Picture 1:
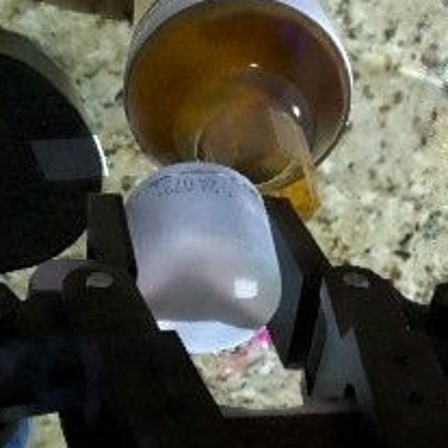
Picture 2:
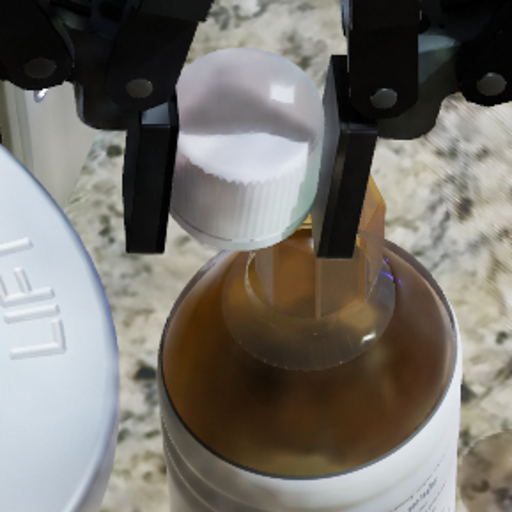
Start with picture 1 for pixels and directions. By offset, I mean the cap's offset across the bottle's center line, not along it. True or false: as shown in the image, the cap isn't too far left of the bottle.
False

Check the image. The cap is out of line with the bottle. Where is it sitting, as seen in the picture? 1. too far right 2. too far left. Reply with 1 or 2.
2

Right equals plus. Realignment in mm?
15.9 mm

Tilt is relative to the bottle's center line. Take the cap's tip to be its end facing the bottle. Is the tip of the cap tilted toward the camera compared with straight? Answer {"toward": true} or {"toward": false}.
{"toward": true}

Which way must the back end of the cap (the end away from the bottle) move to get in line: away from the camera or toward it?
Toward it

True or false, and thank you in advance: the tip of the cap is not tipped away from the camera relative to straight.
True

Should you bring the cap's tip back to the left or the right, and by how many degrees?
The right, 2°

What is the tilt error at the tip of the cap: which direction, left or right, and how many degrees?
Left, 2°
